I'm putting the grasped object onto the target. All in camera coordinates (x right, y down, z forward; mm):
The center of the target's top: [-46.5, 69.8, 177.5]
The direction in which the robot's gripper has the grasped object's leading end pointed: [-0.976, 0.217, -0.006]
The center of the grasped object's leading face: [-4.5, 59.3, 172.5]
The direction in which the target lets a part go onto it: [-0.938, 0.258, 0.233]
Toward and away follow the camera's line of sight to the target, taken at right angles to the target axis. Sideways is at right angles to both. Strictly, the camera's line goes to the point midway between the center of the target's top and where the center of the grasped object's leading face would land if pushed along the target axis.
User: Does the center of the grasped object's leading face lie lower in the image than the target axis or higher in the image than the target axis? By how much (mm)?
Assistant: higher, 0.7 mm
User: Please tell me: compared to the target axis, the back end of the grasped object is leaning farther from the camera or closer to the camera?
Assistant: farther
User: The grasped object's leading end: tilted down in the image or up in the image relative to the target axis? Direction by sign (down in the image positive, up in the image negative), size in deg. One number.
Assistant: +2
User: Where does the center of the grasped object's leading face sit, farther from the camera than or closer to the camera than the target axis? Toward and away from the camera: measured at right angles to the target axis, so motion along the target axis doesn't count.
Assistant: farther
